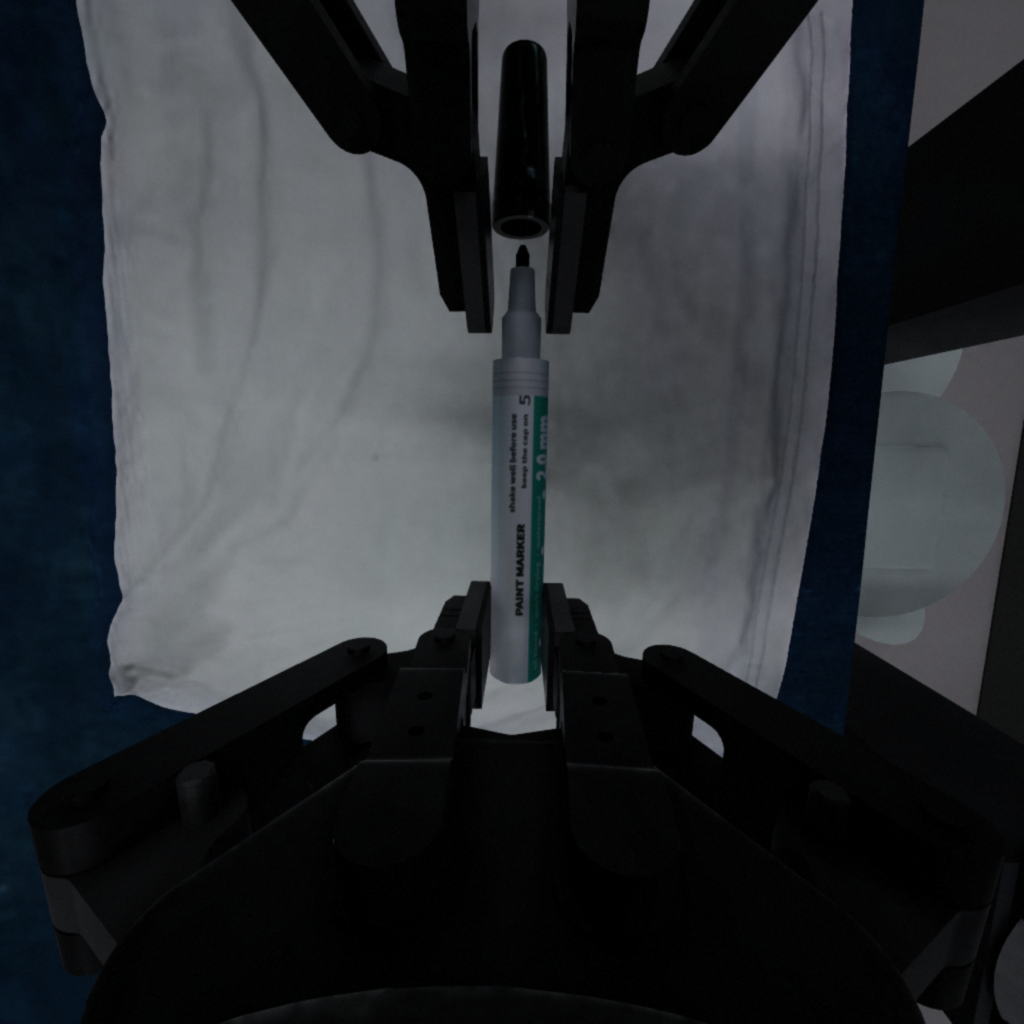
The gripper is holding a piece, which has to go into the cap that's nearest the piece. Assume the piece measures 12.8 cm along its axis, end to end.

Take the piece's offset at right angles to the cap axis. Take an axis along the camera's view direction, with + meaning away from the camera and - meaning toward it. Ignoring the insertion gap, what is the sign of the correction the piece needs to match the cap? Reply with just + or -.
+
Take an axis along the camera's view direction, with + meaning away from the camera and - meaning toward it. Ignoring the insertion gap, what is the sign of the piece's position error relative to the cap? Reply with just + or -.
-
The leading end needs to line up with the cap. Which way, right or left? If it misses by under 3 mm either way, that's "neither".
neither
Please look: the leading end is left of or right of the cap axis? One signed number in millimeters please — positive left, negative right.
-1
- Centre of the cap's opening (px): (520, 228)
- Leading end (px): (522, 245)
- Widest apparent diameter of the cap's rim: 41 px
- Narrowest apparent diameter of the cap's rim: 18 px
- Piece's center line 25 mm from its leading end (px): (521, 338)
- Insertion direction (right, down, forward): [0.02, -0.99, -0.14]
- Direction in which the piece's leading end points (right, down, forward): [0.02, -0.99, -0.15]
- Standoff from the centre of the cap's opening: 5 mm
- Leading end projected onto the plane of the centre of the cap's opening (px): (523, 225)
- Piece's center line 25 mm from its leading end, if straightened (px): (521, 338)
